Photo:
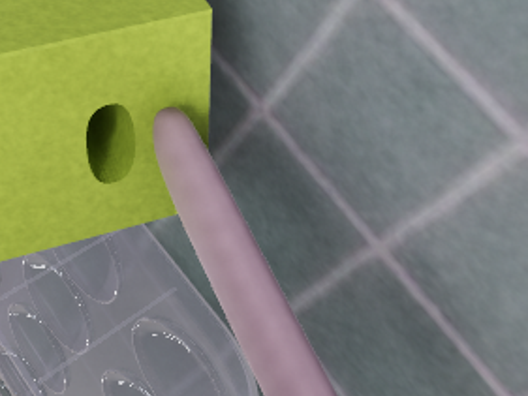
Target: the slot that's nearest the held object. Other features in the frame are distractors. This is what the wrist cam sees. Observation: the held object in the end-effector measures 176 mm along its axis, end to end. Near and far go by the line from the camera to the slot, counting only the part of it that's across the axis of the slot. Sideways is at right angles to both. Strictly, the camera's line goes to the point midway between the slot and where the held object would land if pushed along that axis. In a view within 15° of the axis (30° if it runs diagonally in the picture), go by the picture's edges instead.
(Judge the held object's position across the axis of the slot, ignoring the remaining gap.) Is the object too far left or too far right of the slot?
right
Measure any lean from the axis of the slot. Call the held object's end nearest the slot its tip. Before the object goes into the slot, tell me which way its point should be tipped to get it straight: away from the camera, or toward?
Away
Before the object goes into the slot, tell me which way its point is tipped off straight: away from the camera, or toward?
Toward
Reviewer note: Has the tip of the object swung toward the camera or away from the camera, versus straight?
The tip has swung 3° toward the camera.
